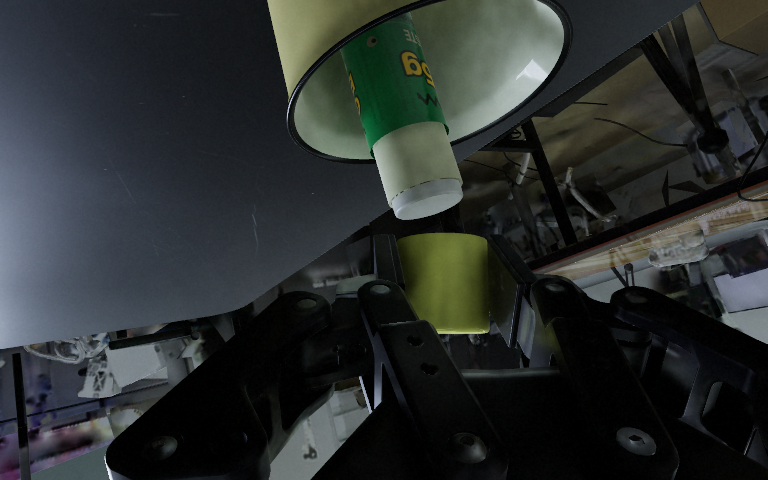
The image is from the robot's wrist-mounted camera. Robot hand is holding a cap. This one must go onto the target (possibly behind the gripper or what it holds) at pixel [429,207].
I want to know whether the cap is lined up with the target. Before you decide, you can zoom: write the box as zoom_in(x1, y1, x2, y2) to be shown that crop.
zoom_in(310, 140, 540, 370)
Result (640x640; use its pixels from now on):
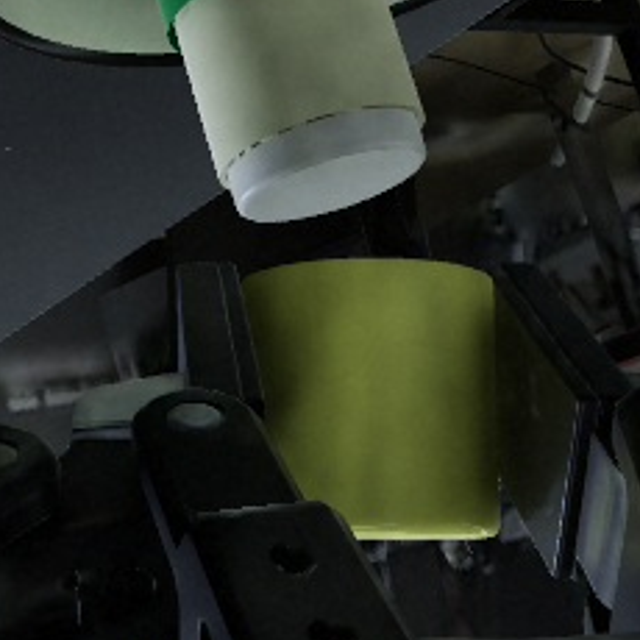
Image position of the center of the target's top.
[333, 187]
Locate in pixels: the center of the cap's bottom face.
[364, 285]
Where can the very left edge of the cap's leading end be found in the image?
[240, 288]
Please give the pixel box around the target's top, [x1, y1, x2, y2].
[239, 146, 428, 224]
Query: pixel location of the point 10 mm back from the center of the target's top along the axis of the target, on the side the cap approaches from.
[356, 261]
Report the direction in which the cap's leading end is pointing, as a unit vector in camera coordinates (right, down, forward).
[0.01, -0.98, 0.21]
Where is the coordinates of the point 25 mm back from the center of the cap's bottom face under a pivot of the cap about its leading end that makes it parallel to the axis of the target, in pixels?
[426, 487]
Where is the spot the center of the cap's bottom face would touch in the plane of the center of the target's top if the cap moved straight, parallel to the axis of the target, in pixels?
[332, 177]
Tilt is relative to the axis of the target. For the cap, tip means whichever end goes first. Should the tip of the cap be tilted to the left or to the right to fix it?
The tip should be tilted to the left.
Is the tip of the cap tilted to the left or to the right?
The tip is tilted to the right.
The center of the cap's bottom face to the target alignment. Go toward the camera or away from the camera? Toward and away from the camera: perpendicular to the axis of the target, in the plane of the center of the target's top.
away
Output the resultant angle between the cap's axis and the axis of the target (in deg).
16 deg
